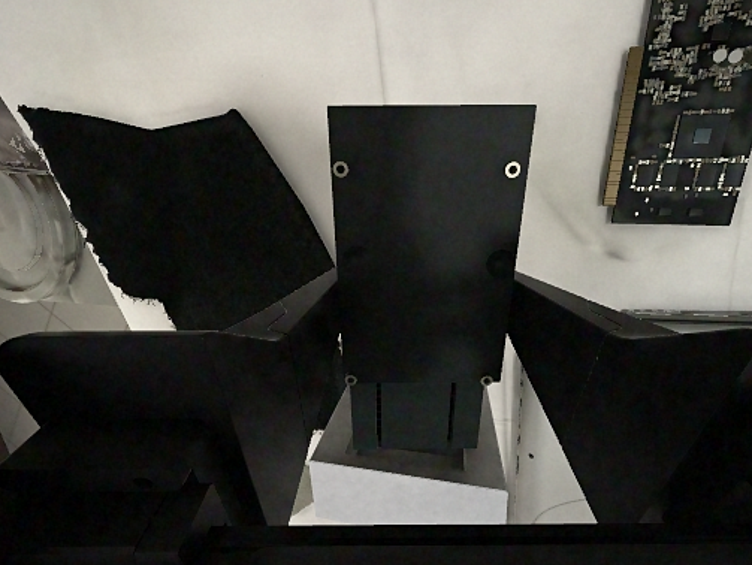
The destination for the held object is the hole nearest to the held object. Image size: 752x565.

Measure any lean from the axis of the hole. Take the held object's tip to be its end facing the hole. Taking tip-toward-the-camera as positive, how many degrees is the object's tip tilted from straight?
-4 degrees
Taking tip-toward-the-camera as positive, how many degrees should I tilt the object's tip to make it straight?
4 degrees
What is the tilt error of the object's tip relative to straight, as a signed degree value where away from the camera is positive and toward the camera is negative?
+4°
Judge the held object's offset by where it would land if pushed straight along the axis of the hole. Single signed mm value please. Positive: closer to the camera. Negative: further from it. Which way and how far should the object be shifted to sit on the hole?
-5
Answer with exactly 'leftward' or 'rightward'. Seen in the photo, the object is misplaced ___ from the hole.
rightward
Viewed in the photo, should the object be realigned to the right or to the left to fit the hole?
Left
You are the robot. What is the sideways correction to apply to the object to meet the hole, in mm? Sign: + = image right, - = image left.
-4 mm
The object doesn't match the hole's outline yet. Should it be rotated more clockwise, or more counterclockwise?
It should be rotated more clockwise.
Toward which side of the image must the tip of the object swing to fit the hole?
Right
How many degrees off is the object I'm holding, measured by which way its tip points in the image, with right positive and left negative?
-2°
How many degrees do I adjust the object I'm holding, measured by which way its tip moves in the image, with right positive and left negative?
2°
